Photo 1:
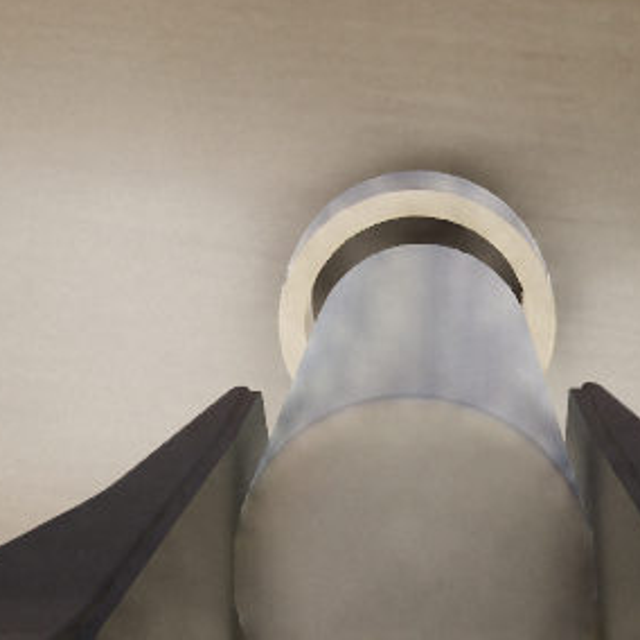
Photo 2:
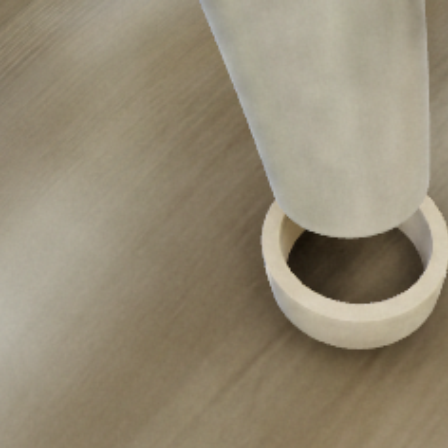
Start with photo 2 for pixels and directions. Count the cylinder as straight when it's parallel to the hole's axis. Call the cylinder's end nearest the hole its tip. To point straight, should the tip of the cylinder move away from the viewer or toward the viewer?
away

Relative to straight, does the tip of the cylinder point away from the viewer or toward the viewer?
toward

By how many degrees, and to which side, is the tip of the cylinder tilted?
5° to the right

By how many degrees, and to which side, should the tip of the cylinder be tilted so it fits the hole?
5° to the left

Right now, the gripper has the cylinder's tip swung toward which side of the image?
Right

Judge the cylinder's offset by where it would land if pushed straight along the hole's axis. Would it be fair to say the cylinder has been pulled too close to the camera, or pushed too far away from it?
pushed

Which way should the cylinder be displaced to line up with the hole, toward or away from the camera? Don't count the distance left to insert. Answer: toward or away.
toward

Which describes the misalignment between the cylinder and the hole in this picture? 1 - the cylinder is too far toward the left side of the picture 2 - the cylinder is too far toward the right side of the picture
1

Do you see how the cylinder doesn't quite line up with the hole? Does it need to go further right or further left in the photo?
It needs to go further right.
